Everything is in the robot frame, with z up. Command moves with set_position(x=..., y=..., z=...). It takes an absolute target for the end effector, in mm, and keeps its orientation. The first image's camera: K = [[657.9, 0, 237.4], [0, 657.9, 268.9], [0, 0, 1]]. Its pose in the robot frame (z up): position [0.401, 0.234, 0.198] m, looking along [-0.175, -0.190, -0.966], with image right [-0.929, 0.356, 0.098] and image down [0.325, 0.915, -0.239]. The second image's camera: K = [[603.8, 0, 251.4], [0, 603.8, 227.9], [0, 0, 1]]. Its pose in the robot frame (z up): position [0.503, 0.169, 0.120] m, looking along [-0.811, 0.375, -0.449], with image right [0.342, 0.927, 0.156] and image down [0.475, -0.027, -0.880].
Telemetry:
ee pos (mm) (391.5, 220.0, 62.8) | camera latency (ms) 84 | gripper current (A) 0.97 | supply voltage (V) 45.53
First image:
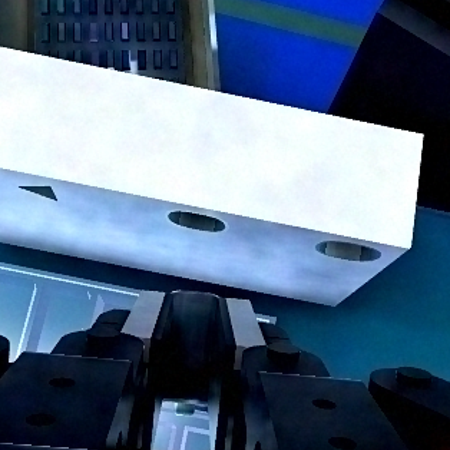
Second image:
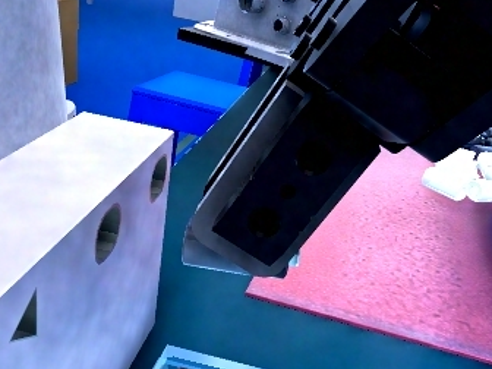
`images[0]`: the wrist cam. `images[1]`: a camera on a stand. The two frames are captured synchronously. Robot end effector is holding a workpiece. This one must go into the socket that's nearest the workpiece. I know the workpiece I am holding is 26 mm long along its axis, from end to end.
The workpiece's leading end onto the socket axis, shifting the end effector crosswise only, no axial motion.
set_position(x=394.0, y=218.5, z=61.2)
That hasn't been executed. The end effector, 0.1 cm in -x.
set_position(x=390.5, y=220.0, z=62.8)
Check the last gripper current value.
0.97 A
